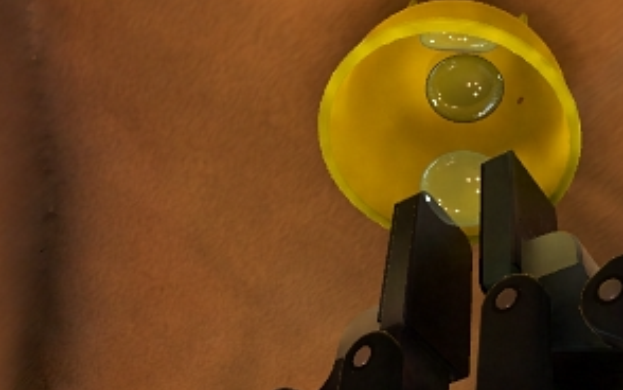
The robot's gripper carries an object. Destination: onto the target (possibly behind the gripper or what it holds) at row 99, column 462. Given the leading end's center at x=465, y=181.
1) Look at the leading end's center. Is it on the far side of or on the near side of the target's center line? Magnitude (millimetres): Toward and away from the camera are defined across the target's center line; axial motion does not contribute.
Far side, 9.0 mm
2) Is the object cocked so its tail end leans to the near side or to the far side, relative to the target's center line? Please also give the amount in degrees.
Far side, 2°
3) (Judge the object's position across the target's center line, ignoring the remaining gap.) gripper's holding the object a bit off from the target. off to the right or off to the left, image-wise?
to the right
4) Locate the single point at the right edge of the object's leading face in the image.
x=508, y=188
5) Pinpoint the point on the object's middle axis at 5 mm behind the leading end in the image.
x=463, y=195
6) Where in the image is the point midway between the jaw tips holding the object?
x=476, y=204
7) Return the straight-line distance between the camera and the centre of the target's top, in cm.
19.3 cm
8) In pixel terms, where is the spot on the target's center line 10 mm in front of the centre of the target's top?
x=458, y=120
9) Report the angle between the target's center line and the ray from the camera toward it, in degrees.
30°
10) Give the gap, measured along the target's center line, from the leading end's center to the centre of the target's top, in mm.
21.3 mm
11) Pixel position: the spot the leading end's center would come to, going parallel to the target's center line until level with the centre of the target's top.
x=472, y=132
